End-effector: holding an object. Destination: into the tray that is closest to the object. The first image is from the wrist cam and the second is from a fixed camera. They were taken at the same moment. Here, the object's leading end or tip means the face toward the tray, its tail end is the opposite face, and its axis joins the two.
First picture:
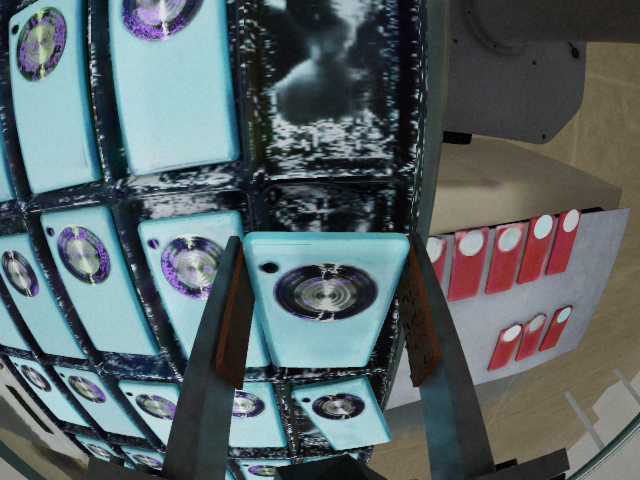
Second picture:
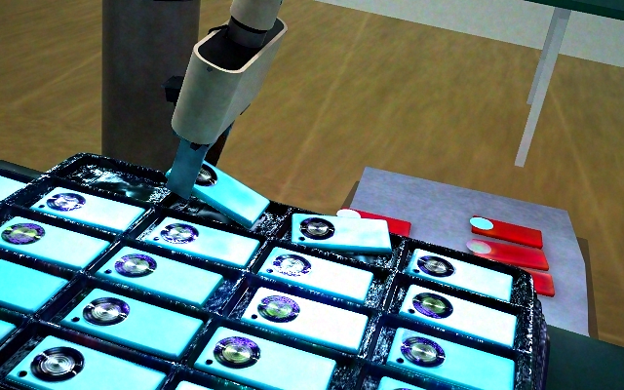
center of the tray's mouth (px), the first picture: (335, 299)
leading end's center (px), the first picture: (322, 314)
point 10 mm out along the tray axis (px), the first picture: (338, 311)
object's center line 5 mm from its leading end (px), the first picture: (322, 323)
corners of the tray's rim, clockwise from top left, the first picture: (256, 185), (410, 180), (385, 368), (281, 378)
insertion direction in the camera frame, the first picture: [-0.08, -0.45, 0.89]
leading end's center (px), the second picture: (218, 191)
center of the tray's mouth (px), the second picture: (226, 206)
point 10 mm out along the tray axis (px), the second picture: (226, 198)
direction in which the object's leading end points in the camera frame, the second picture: [-0.41, 0.71, 0.57]
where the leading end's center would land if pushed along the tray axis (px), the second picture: (216, 207)
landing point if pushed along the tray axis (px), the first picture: (319, 288)

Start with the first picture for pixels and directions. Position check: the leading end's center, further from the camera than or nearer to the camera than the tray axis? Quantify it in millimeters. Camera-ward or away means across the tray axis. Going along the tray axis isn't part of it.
nearer, 8.7 mm

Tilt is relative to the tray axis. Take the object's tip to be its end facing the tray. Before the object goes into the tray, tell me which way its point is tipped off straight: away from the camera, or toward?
Toward

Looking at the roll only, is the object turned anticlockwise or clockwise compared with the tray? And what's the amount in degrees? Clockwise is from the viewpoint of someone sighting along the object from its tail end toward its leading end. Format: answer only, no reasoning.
clockwise, 1°

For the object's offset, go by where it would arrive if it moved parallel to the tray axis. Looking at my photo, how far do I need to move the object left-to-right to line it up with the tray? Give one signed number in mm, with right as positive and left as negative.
+7.4 mm

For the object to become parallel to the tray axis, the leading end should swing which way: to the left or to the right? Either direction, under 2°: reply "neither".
left

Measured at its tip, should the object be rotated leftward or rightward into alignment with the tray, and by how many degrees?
Leftward, 7°

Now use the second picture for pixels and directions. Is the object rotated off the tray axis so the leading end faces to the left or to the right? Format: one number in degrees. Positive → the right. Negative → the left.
-16

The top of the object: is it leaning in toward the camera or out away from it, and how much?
In toward the camera, 11 degrees

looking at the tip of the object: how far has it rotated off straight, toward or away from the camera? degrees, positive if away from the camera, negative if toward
+11°

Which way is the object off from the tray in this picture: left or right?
left

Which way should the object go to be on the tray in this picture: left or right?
right

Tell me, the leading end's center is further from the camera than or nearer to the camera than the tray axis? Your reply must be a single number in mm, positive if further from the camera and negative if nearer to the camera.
-5.3

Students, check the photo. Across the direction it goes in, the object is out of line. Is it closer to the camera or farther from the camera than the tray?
Closer
